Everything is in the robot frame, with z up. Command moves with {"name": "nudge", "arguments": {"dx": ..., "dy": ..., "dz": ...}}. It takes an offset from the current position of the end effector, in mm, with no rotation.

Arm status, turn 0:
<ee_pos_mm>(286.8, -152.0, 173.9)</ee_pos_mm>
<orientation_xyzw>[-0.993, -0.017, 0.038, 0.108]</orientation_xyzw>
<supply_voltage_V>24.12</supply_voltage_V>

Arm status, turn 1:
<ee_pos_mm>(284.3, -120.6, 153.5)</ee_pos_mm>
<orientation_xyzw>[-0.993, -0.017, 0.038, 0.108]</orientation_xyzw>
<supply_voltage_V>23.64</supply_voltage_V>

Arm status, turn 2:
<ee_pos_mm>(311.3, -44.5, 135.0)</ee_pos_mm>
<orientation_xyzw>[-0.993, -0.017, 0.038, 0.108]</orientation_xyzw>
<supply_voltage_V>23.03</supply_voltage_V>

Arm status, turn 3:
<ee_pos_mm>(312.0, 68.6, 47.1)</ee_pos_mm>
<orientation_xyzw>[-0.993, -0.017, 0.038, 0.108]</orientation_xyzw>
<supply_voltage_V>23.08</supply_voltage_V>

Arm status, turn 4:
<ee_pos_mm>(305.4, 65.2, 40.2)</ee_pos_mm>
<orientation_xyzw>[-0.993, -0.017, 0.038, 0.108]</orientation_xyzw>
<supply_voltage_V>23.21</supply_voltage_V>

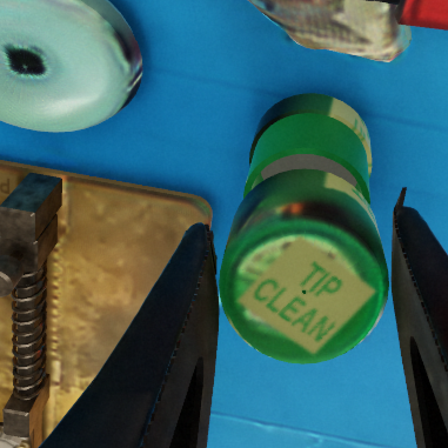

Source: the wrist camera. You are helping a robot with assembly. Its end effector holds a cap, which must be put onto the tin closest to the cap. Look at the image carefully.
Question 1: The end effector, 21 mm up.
{"name": "nudge", "arguments": {"dx": 0.0, "dy": 0.0, "dz": 21.0}}
